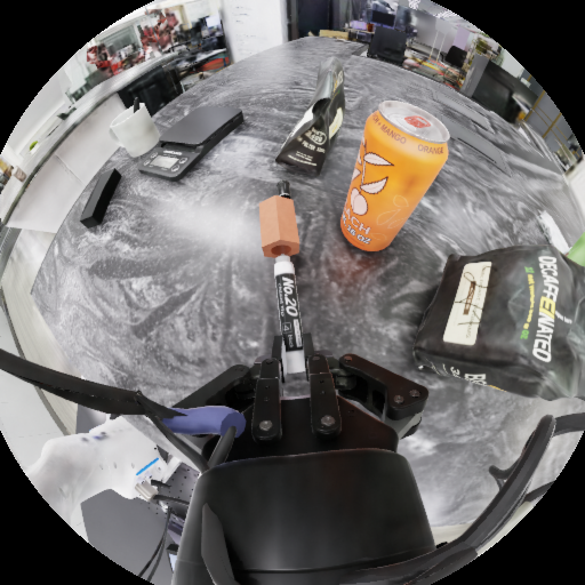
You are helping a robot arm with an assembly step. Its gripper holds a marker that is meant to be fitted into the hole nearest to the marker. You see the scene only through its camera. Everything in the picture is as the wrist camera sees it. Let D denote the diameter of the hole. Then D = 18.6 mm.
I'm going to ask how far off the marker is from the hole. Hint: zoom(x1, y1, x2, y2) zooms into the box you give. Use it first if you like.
zoom(220, 190, 340, 310)
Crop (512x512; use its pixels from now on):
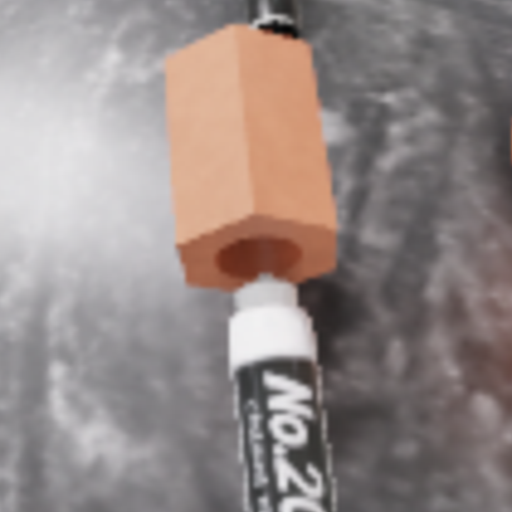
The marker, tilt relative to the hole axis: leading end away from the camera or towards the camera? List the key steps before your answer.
If it were straight, the marker would be seen about 63° from end-on
It's seen about 67° from end-on
Its back end leans 67 - 63 = 4° away from the camera, so its leading end points towards the camera
Answer: towards
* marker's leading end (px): [263, 273]
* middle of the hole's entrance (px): [258, 257]
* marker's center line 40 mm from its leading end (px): [286, 459]
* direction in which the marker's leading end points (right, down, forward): [-0.12, -0.97, 0.22]
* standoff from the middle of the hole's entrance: 3.5 mm
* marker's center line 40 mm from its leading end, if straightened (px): [284, 456]
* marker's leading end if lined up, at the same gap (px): [260, 272]
